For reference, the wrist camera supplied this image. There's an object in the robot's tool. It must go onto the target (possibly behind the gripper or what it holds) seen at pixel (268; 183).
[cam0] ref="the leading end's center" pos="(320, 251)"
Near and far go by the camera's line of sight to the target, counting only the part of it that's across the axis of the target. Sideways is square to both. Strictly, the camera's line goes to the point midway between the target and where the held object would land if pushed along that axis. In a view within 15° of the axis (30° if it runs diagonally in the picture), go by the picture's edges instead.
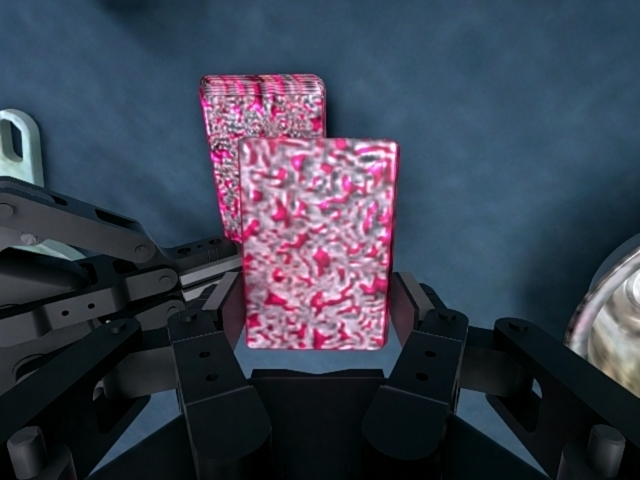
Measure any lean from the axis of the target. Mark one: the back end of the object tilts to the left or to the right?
right
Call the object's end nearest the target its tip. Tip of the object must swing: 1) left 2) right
2
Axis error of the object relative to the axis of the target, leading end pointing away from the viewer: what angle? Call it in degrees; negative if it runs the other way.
15
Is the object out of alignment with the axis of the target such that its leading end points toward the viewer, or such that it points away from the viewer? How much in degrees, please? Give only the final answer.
Away, 15°
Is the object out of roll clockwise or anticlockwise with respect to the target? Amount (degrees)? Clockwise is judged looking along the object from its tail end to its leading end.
Clockwise, 1°
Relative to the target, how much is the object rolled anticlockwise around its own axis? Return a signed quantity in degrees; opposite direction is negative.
-1
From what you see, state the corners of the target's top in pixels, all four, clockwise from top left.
(198, 90), (324, 89), (327, 260), (226, 255)
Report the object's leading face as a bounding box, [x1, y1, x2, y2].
[242, 140, 400, 346]
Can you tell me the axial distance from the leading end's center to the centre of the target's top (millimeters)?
46.1 mm
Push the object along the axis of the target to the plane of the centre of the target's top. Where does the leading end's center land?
(333, 207)
